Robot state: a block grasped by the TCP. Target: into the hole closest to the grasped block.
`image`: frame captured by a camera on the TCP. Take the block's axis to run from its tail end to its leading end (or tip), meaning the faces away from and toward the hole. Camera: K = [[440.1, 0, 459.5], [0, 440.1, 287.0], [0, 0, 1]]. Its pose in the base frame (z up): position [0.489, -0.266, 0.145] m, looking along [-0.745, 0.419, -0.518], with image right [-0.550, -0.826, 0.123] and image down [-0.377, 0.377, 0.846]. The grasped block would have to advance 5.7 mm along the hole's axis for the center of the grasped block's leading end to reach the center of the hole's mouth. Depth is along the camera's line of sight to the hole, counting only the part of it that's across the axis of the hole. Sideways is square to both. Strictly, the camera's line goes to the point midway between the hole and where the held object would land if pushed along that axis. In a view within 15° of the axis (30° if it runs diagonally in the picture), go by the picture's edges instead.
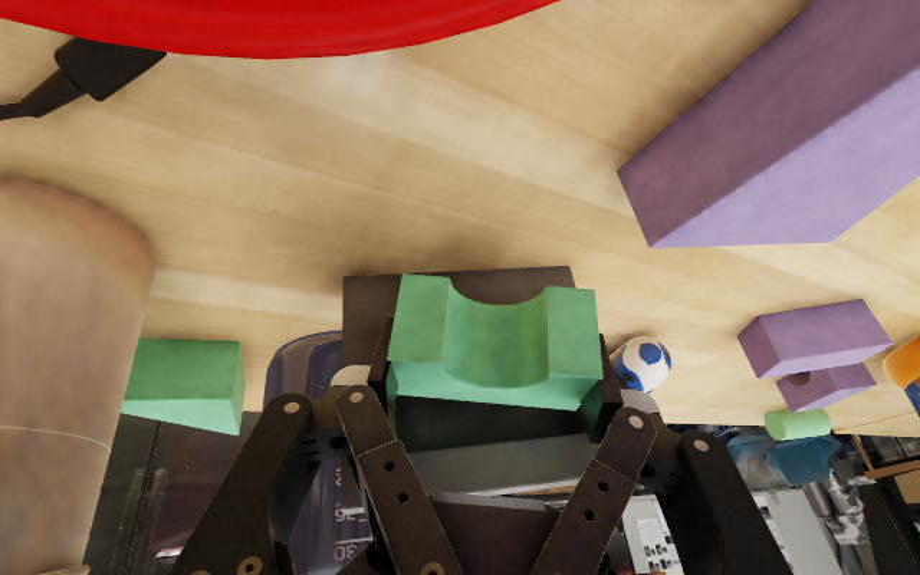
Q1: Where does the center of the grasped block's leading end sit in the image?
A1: (488, 361)
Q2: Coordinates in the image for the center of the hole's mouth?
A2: (487, 393)
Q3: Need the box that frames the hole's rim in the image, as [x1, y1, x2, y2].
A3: [391, 342, 587, 454]
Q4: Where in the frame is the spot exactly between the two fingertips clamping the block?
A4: (492, 327)
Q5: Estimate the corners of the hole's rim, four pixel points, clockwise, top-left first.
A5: (391, 355), (562, 342), (587, 433), (396, 454)
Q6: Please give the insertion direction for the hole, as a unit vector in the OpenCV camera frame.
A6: [-0.10, 0.53, 0.84]
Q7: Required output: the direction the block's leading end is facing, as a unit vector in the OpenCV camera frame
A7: [-0.03, 0.53, 0.85]
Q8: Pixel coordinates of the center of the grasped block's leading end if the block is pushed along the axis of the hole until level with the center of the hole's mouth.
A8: (486, 366)
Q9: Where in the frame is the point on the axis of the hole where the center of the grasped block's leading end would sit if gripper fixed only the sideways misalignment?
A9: (489, 388)
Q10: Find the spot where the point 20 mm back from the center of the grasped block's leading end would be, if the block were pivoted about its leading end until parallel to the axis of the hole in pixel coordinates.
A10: (496, 341)
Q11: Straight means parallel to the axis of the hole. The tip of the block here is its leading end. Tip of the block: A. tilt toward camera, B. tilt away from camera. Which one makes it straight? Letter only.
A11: A
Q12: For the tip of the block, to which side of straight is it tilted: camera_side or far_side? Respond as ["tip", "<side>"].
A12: ["tip", "far_side"]
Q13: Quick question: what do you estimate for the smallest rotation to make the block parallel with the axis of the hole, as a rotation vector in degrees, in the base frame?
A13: [0, 0, -4]
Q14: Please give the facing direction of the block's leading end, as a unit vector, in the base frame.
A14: [-0.81, 0.58, 0.01]
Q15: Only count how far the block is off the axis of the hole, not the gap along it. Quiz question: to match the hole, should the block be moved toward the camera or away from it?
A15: Toward it
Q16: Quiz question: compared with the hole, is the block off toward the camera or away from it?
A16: Away from it
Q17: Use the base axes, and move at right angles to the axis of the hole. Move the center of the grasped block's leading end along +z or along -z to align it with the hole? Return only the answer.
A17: +z
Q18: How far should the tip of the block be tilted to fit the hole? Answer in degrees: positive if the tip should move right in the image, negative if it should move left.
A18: -4°
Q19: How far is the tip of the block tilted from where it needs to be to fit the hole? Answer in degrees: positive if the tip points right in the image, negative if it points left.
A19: +4°
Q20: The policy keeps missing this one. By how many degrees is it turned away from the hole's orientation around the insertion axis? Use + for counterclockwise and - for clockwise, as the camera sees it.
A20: -12°
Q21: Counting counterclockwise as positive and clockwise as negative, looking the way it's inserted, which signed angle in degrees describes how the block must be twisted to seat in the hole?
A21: 12°
